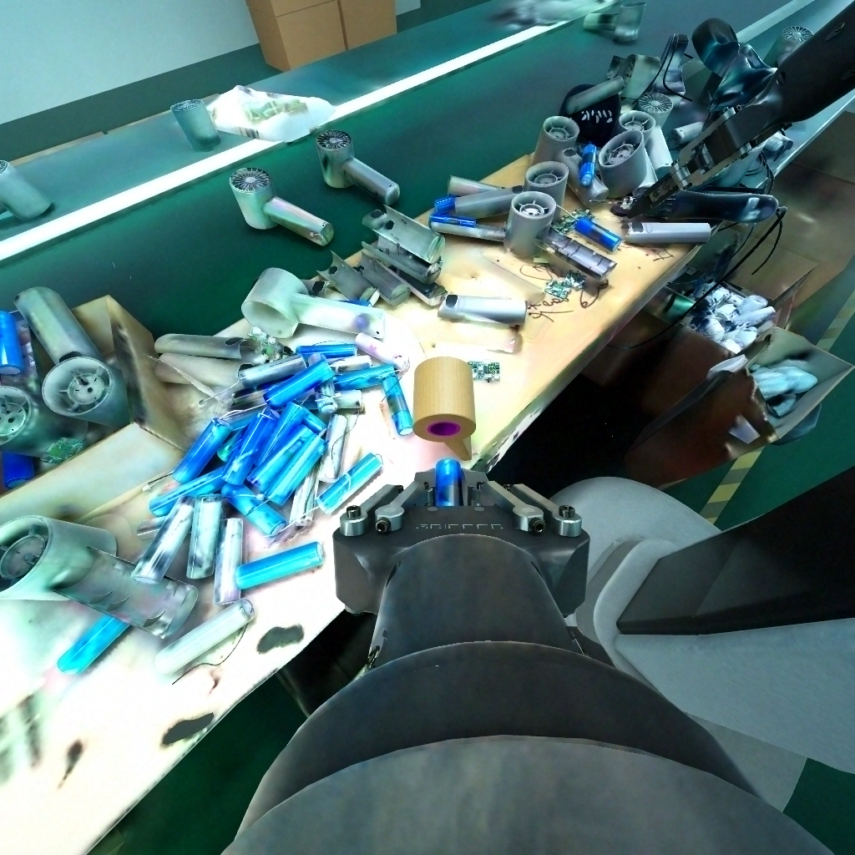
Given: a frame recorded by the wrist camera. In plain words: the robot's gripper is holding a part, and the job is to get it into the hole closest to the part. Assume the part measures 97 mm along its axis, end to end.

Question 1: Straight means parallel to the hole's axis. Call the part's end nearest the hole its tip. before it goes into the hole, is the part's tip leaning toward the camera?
no
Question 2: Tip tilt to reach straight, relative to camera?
14.6° toward the camera.
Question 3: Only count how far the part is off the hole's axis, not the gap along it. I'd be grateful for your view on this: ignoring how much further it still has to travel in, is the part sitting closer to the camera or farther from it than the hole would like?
closer
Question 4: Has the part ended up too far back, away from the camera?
No
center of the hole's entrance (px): (444, 429)
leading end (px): (448, 465)
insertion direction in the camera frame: [0.01, -0.89, 0.45]
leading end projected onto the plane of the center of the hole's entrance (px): (447, 427)
